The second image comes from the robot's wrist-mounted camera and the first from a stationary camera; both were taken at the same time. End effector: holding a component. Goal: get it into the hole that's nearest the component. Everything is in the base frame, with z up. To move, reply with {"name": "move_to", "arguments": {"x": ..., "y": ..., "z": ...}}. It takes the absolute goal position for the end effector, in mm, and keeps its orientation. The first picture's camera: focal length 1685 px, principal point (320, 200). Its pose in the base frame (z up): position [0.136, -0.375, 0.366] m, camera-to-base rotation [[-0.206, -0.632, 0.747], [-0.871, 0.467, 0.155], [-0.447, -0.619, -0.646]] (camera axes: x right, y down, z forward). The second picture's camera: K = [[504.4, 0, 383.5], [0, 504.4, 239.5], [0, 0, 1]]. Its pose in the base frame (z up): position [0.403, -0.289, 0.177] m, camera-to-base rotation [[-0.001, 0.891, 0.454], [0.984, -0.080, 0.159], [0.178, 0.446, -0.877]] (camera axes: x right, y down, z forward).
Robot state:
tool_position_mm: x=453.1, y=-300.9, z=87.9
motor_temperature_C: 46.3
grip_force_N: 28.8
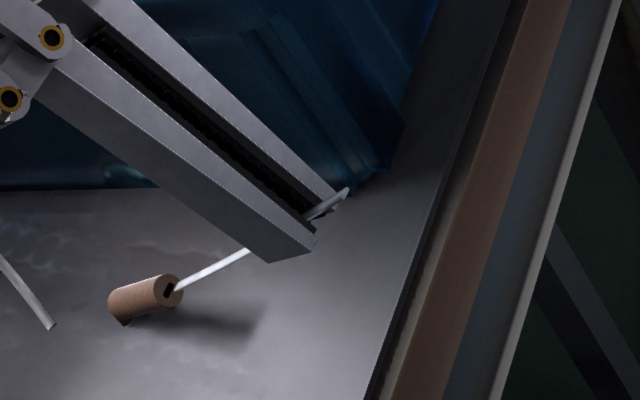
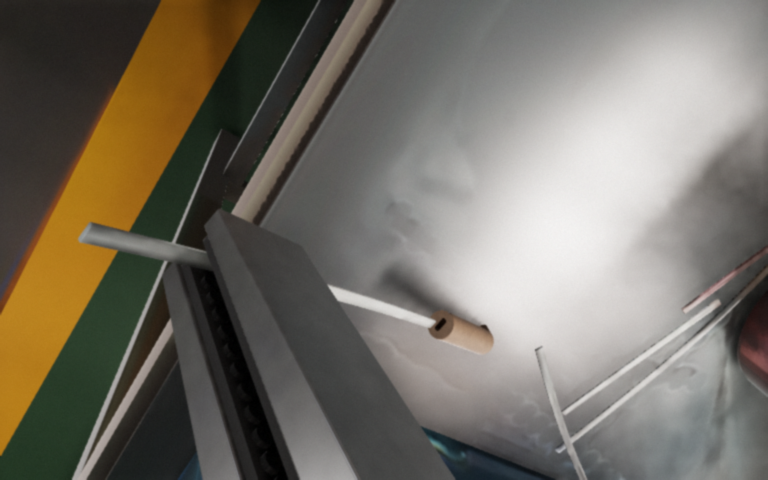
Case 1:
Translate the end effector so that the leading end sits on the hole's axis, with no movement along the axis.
{"name": "move_to", "arguments": {"x": 452.3, "y": -299.5, "z": 88.8}}

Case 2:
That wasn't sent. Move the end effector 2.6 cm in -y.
{"name": "move_to", "arguments": {"x": 453.1, "y": -326.9, "z": 87.9}}
